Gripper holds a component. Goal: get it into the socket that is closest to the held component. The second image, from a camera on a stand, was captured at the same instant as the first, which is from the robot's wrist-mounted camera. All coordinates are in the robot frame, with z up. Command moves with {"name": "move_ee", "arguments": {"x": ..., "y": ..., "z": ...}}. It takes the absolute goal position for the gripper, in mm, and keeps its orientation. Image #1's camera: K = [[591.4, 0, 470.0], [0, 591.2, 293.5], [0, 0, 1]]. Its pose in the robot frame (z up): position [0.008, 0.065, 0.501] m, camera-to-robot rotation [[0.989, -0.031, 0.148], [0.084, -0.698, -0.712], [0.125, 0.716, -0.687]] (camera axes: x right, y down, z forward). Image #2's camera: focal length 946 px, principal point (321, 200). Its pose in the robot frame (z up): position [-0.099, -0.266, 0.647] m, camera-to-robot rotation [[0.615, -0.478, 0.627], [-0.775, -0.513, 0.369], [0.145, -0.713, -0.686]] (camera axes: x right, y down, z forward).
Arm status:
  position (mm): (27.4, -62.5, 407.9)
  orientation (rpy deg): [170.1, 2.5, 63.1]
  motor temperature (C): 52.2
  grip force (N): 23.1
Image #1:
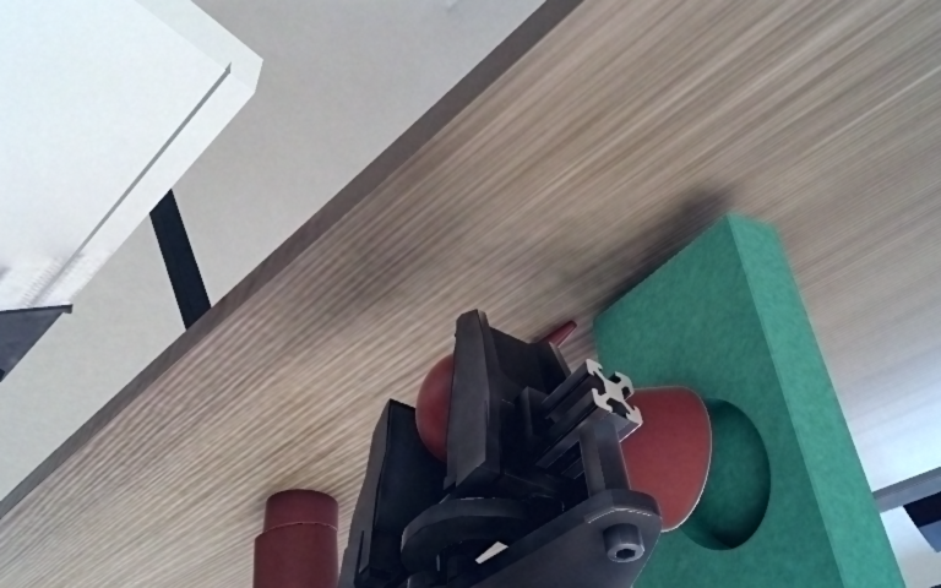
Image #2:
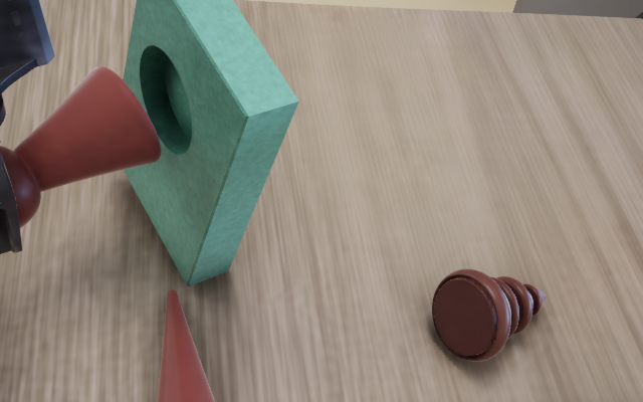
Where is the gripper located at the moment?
(27.4, -62.5, 407.9)

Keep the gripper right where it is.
{"name": "move_ee", "arguments": {"x": 27.4, "y": -62.5, "z": 407.9}}
